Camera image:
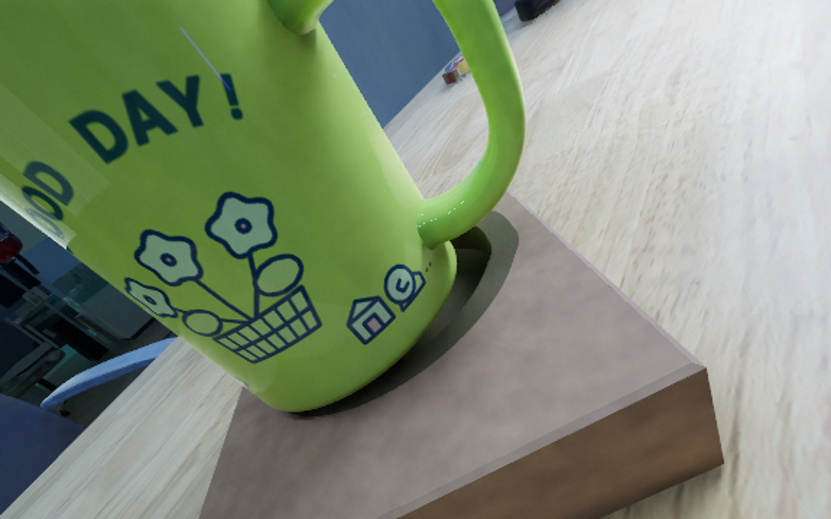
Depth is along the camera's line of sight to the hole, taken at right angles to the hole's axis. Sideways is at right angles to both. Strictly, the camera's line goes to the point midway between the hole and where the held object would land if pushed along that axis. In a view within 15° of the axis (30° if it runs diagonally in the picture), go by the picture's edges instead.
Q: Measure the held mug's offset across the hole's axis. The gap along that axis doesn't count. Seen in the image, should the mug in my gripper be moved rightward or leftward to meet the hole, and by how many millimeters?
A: Rightward, 12.1 mm
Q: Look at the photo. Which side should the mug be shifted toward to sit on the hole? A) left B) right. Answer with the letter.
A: B
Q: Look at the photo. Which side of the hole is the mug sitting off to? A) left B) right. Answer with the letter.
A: A
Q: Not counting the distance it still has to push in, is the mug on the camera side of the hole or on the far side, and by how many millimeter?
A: On the camera side, 7.2 mm.
